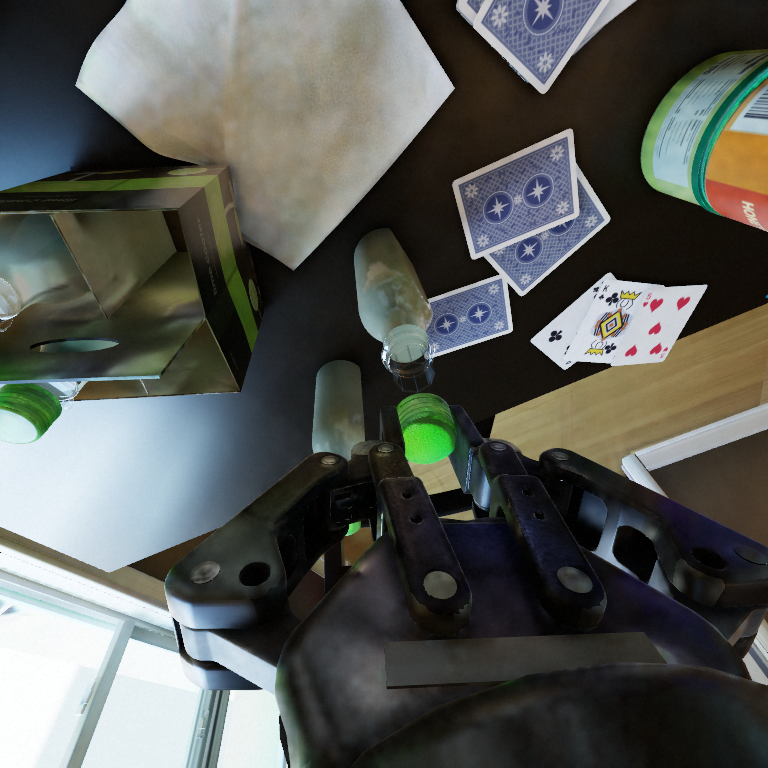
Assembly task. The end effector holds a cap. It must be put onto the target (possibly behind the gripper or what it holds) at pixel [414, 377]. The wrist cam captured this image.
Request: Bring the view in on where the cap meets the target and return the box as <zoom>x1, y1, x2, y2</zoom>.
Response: <zoom>330, 320, 470, 460</zoom>
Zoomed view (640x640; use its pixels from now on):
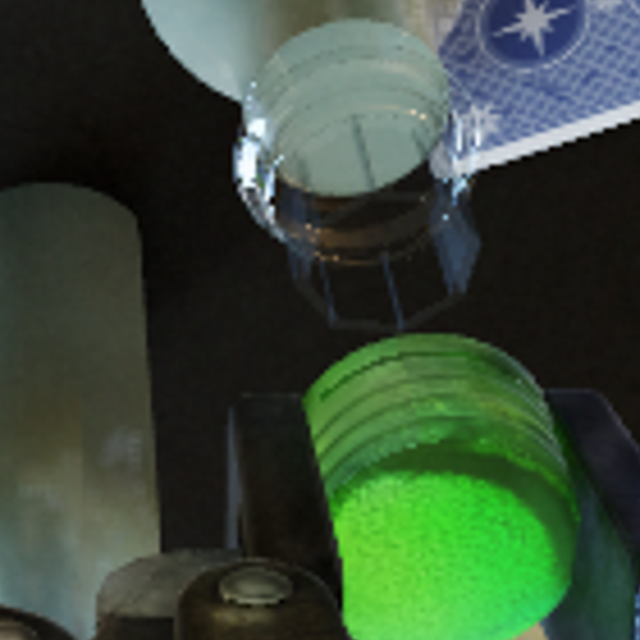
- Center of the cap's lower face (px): (417, 442)
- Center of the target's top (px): (387, 263)
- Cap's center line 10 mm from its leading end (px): (433, 506)
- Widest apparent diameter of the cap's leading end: 266 px
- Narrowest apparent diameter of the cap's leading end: 213 px
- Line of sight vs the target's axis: 39.1°
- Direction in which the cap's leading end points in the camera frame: [-0.06, -0.51, 0.86]

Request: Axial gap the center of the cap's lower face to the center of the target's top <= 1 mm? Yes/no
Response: No
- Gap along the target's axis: 26 mm
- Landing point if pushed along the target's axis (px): (376, 278)

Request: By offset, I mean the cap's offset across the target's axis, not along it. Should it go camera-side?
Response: Yes.

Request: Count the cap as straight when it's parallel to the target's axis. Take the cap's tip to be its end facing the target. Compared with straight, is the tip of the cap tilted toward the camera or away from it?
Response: The tip is tilted 8.3° away from the camera.

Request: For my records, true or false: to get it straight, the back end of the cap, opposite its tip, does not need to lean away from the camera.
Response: False

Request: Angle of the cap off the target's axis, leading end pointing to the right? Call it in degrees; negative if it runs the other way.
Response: 0.0
